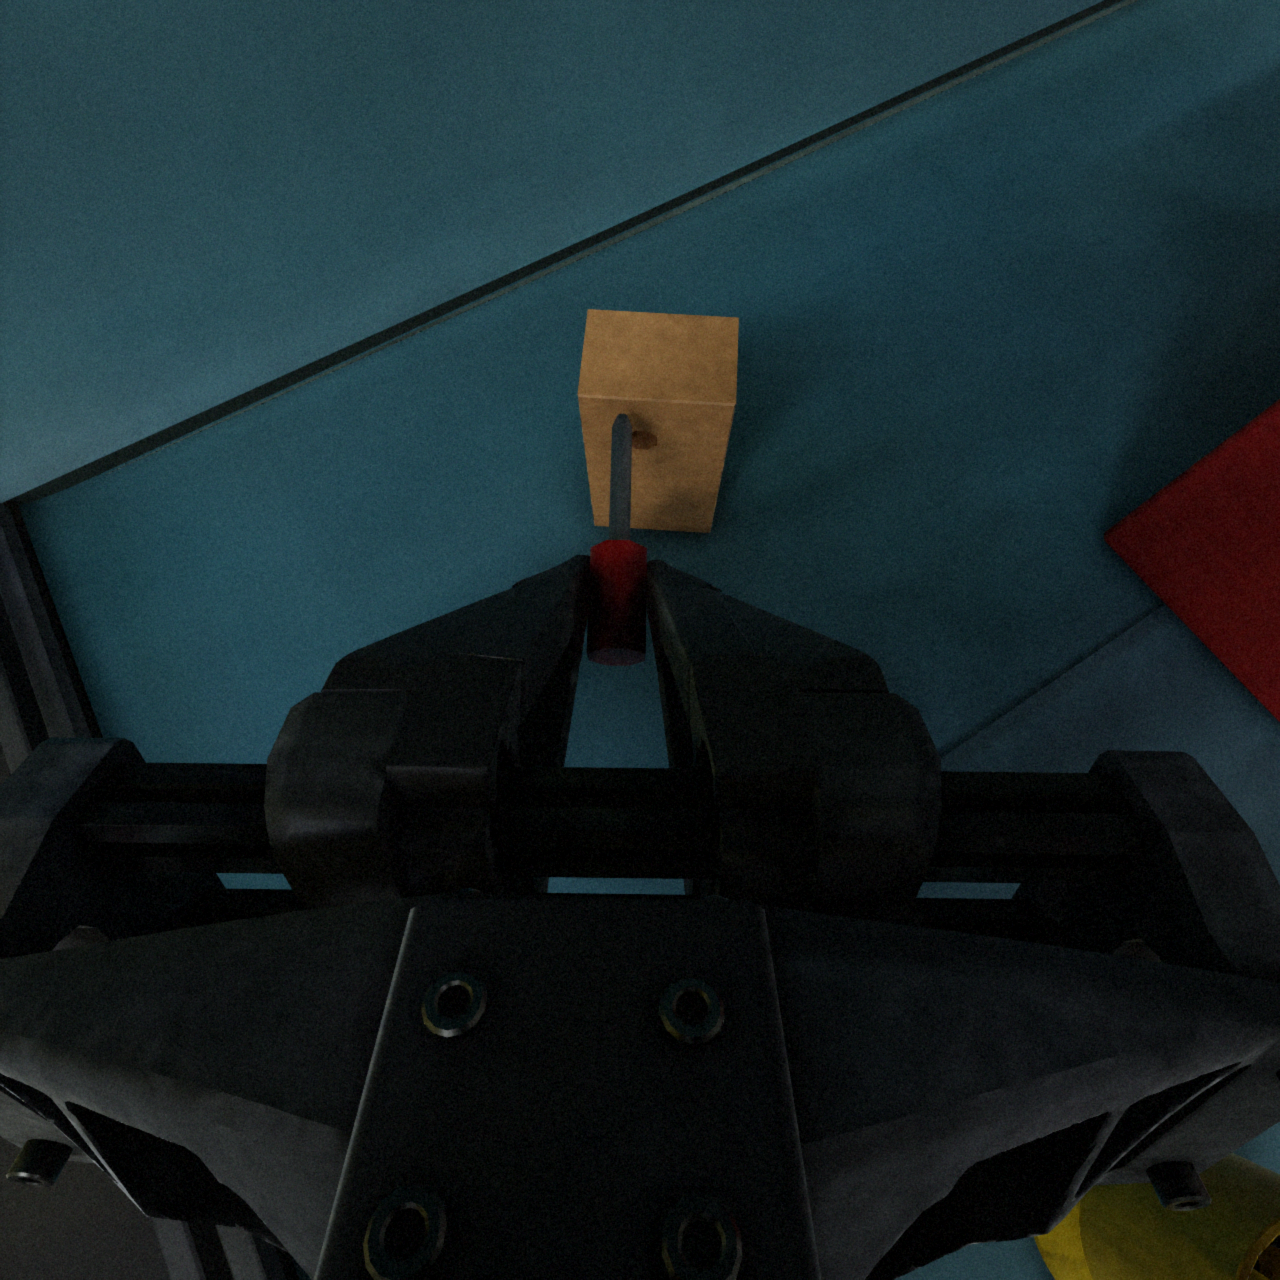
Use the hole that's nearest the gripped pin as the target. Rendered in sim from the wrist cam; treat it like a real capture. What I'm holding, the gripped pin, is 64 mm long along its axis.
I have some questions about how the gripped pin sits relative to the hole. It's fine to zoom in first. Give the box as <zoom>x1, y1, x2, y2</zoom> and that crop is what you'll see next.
<zoom>500, 300, 710, 510</zoom>
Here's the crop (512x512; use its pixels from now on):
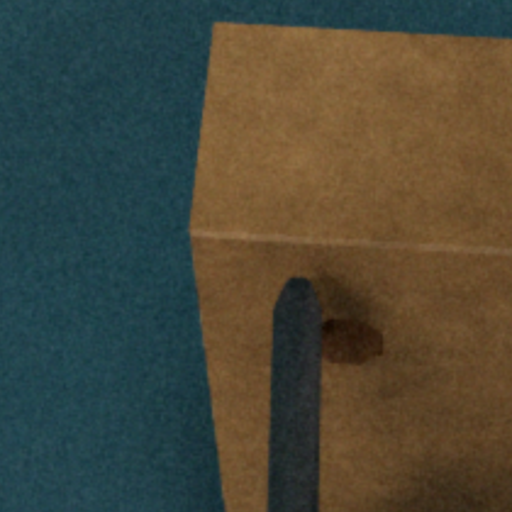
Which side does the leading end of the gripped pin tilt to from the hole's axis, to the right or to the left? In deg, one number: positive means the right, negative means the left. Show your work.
Leading end at (298, 282)
20 mm back along its center line: (294, 451)
If it were straight, that would be at (282, 450)
The difference has a component of 11.7 px to the right
At about 10.04 px/mm, that's 11.7 / 10.04 = 1.2 mm
Its back end leans asin(1.2 / 20) = 3° that way, so its leading end points to the left
=> -3
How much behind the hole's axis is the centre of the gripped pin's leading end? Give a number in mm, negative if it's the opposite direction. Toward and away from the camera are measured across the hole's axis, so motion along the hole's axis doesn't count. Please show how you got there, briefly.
Leading end at (298, 282), hole at (346, 342)
Gap along the axis ≈ 4.1 mm
Pushed straight in, it lands at (301, 249)
Its miss has a component of 88.2 px toward the viewer
Scale that way ≈ 5.69 px/mm
Offset = 88.2 / 5.69 = 15.5 mm
=> -15.5
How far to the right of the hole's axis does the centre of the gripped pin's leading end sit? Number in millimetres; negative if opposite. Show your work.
Leading end at (298, 282), hole at (346, 342)
Gap along the axis ≈ 4.1 mm
Pushed straight in, it lands at (301, 249)
Its miss has a component of 52.4 px to the left
Scale that way ≈ 9.21 px/mm
Offset = 52.4 / 9.21 = 5.7 mm
=> -5.7
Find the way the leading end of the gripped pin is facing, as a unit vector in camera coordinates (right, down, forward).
[0.01, -0.94, 0.33]
